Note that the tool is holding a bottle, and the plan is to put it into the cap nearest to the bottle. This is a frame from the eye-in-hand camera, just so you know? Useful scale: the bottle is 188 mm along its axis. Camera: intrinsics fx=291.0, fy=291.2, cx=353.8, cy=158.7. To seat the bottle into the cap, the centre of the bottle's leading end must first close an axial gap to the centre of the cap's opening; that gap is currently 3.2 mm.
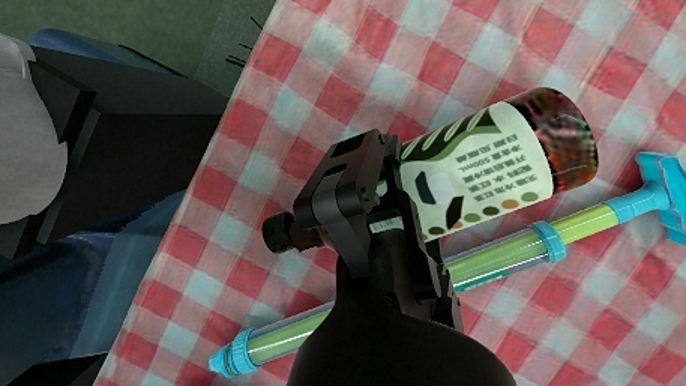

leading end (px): (298, 237)
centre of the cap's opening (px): (291, 228)
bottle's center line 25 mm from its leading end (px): (328, 225)
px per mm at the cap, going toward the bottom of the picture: 1.4
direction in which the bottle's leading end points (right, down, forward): [-0.90, 0.39, 0.18]
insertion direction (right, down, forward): [-0.91, 0.41, 0.11]
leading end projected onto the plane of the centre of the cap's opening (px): (294, 238)
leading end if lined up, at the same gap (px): (295, 226)
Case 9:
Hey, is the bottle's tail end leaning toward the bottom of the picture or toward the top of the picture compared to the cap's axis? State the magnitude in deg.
down, 1°
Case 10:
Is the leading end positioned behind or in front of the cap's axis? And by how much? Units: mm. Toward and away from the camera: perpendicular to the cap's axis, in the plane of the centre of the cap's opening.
Hard to tell from this view: somewhere between 9.0 mm in front and 3.0 mm behind. I'd look again from closer, or from another side.
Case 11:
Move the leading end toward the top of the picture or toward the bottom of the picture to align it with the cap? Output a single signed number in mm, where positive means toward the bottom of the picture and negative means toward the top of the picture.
-7.9
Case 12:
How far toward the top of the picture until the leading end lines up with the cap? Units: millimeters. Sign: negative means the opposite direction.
7.9
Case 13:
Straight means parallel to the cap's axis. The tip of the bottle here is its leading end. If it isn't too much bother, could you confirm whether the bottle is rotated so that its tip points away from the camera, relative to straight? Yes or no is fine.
Yes
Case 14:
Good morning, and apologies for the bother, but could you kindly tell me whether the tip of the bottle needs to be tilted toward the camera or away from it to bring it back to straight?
Toward
